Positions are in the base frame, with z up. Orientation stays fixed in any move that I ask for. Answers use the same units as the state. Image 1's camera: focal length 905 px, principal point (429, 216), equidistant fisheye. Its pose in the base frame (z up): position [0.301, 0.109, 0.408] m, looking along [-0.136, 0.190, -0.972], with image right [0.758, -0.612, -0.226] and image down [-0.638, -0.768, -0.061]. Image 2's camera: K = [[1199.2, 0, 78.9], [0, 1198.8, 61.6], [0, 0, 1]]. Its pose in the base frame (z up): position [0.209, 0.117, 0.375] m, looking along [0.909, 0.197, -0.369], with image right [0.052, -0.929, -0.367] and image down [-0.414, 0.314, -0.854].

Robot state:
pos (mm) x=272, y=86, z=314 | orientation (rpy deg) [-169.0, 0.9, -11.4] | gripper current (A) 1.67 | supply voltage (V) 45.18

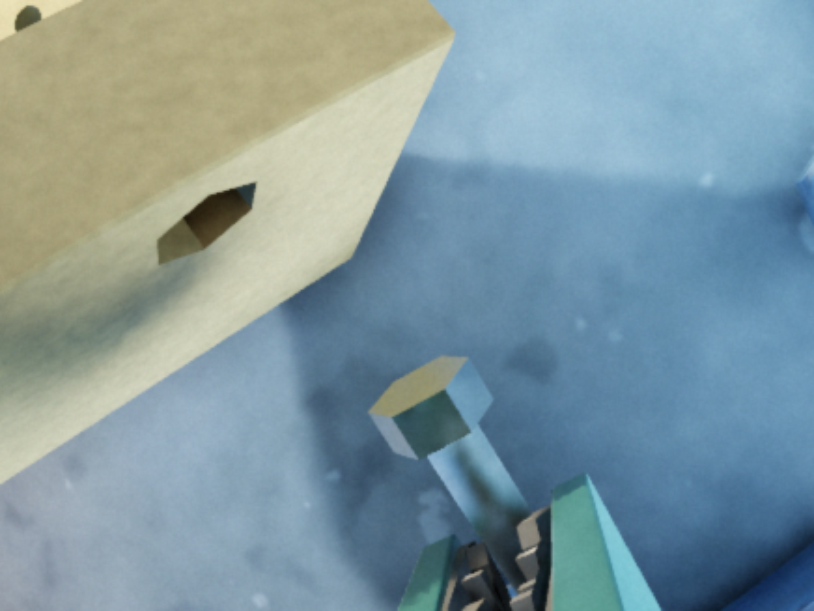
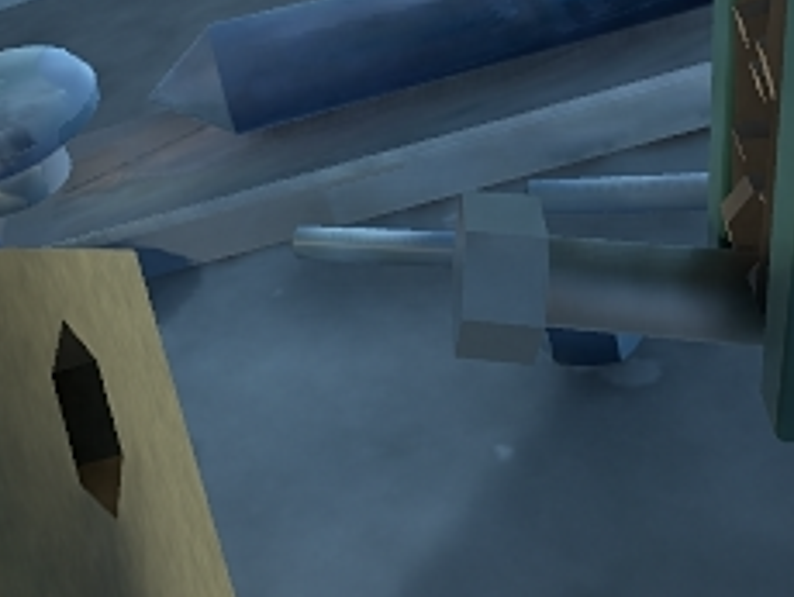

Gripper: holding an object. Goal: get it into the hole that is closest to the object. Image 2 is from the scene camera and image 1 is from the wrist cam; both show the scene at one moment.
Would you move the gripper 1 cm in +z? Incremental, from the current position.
x=0, y=0, z=10
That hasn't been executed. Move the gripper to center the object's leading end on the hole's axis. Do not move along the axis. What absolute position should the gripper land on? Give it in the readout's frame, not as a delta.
x=265, y=86, z=316
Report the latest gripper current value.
1.67 A
